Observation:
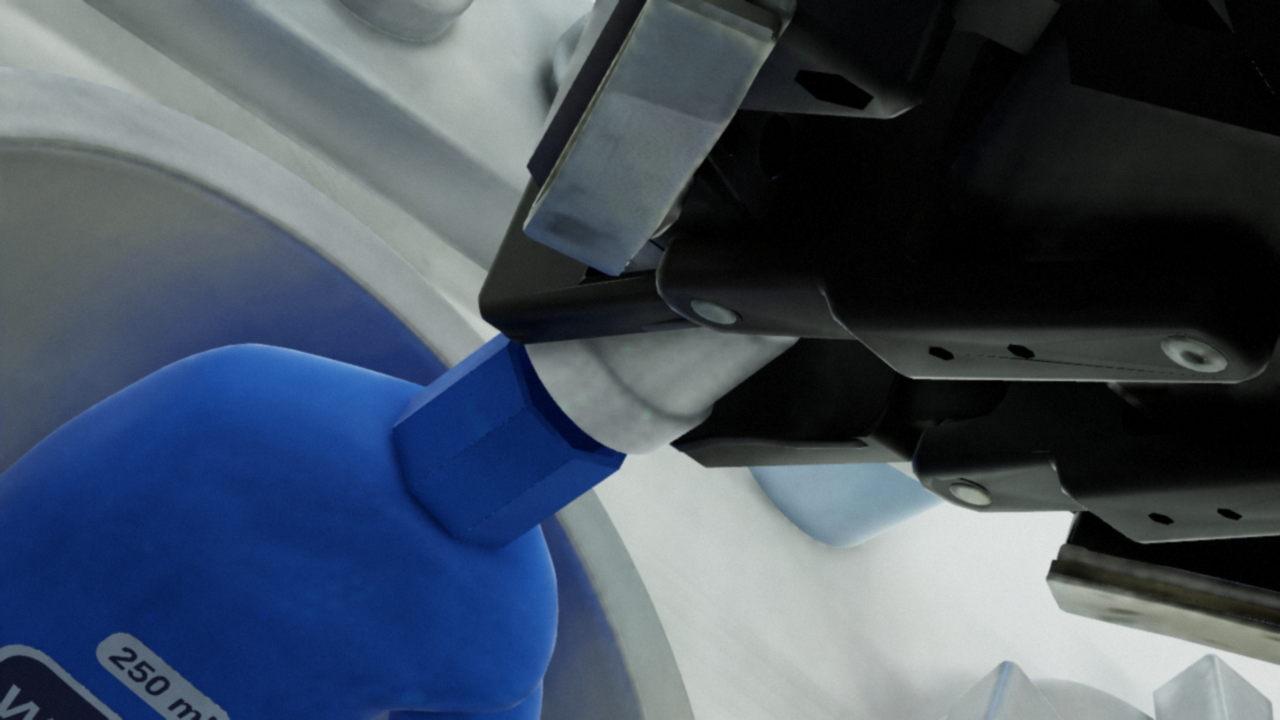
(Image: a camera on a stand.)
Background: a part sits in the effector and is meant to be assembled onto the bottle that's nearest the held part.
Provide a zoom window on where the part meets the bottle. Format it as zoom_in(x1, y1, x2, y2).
zoom_in(370, 210, 740, 580)
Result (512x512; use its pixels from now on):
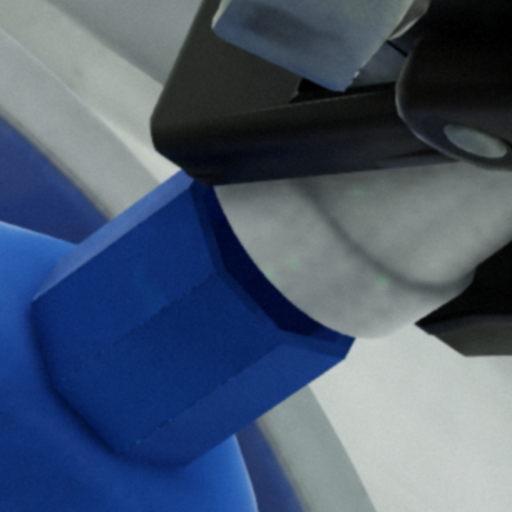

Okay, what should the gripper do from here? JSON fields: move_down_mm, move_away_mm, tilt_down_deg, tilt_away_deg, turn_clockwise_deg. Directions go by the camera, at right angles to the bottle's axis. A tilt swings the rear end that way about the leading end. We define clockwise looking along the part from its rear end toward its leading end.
{"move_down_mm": 1.8, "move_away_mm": -3.9, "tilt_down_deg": -2, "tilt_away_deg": 1, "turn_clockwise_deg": 0}

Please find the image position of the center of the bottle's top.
(281, 250)

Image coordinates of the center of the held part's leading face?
(313, 201)

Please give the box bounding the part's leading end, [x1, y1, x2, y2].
[200, 64, 421, 341]

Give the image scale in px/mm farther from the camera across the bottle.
6.5

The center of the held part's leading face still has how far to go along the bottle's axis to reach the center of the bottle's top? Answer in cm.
0.27 cm

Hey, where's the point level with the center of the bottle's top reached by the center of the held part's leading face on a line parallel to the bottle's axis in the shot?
(289, 217)

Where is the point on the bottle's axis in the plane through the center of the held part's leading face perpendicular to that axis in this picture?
(305, 233)

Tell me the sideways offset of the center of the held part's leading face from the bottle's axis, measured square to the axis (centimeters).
0.43 cm
